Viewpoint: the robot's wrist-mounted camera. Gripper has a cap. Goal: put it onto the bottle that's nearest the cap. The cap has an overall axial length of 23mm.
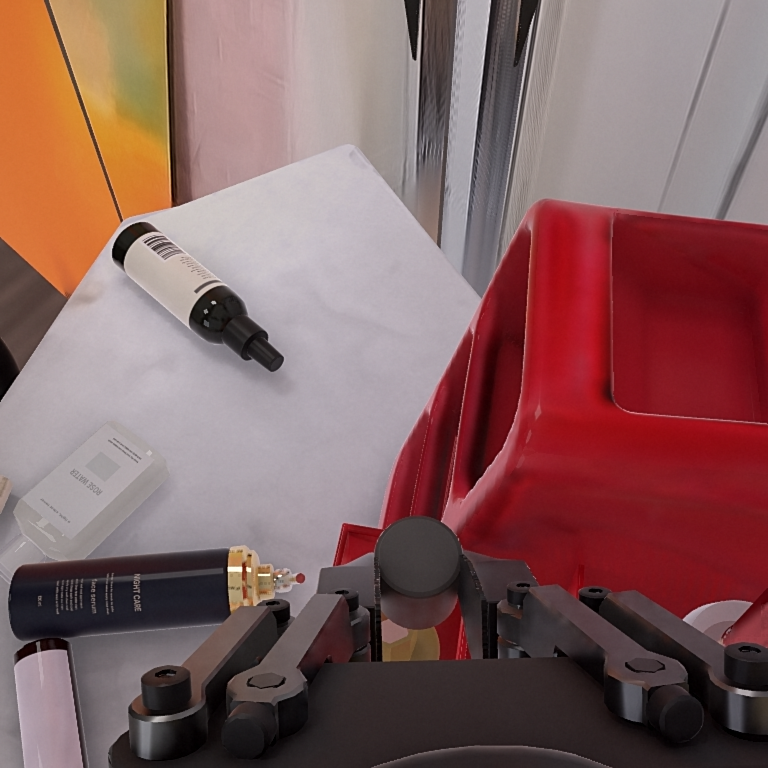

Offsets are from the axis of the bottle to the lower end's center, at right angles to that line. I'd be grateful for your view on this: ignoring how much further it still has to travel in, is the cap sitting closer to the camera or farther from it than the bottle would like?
closer
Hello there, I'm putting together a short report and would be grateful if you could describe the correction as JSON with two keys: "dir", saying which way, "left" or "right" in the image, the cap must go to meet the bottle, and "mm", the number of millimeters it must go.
{"dir": "left", "mm": 7.5}
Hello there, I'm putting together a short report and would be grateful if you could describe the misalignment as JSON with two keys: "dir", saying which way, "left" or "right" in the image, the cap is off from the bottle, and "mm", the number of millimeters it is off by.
{"dir": "right", "mm": 7.5}
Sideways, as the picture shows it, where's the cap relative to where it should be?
Too far right
